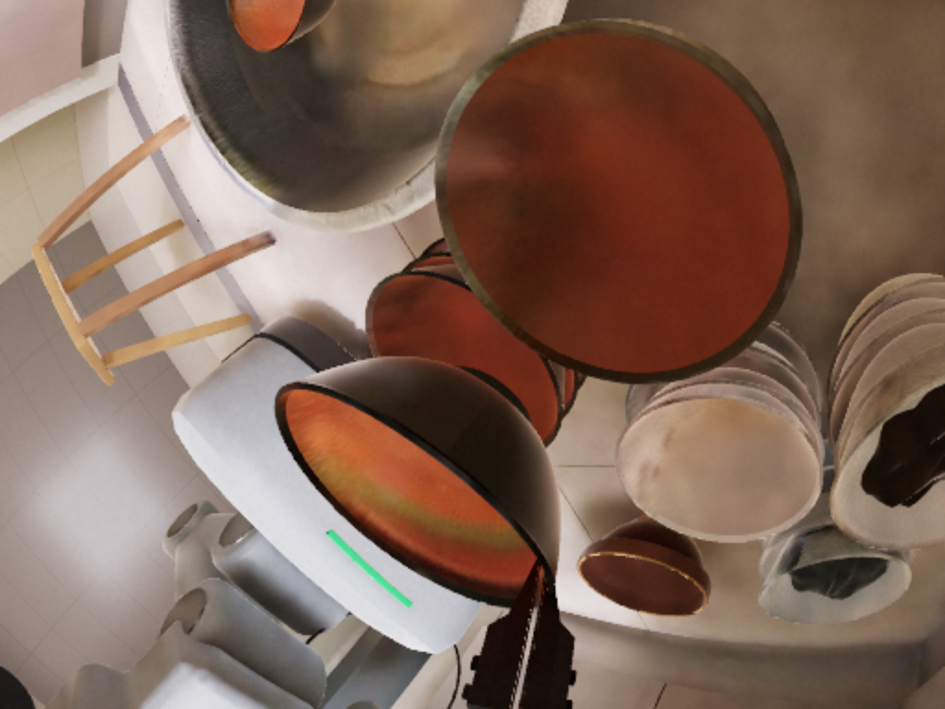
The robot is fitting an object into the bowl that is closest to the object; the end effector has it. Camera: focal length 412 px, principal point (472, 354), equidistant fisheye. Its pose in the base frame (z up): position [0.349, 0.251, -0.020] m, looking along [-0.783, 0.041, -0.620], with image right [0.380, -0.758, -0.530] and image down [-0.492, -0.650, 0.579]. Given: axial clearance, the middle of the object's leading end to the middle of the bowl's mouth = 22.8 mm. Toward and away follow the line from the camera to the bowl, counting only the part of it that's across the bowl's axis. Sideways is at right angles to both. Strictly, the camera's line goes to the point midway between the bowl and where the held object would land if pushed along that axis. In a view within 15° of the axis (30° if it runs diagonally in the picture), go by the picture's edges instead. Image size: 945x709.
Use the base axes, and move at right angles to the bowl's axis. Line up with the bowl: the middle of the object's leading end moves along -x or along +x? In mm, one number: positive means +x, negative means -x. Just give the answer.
-27.5
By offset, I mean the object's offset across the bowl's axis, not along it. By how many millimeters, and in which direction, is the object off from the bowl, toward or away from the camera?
27.3 mm toward the camera
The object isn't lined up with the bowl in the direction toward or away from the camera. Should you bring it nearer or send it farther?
Farther
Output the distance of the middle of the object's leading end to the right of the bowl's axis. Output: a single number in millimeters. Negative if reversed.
21.2
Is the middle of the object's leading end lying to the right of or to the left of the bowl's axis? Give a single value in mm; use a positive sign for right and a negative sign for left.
21.2
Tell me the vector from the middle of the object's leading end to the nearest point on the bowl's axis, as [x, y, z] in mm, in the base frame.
[-27.5, 20.9, 0.0]
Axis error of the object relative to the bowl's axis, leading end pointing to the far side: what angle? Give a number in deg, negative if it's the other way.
1.3
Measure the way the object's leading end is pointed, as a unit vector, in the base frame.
[-0.02, 0.00, -1.00]
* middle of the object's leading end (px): (481, 411)
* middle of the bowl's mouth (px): (452, 376)
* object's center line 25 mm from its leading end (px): (450, 452)
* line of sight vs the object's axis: 55.6°
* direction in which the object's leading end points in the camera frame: [0.52, -0.57, 0.64]
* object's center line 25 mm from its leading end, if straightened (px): (449, 452)
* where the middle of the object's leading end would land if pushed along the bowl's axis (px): (506, 379)
